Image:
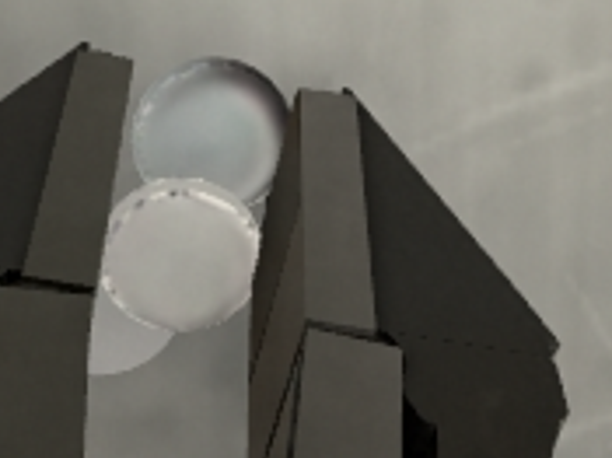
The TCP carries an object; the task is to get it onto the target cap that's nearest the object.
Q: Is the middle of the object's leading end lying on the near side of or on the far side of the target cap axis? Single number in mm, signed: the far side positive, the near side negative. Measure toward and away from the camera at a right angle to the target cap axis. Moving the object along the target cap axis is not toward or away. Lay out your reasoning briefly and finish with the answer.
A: Leading end at (180, 252), target cap at (214, 142)
Gap along the axis ≈ 3.6 mm
Pushed straight on, it lands at (178, 240)
Its miss has a component of 86.9 px to the far side
Scale that way ≈ 7.87 px/mm
Offset = 86.9 / 7.87 = 11.0 mm
Final answer: 11.0

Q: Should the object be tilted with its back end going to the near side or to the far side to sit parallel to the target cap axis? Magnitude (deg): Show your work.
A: Leading end at (180, 252)
10 mm back along its center line: (182, 292)
If it were straight, that would be at (186, 288)
The difference has a component of 3.5 px to the far side
At about 8.21 px/mm, that's 3.5 / 8.21 = 0.4 mm
Its back end leans asin(0.4 / 10) = 2° that way, so its leading end points to the near side
Final answer: 2° to the near side
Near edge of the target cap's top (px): (196, 64)
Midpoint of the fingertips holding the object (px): (196, 179)
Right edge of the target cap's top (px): (295, 123)
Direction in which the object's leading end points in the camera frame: [-0.04, -0.42, 0.91]
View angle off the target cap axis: 19°
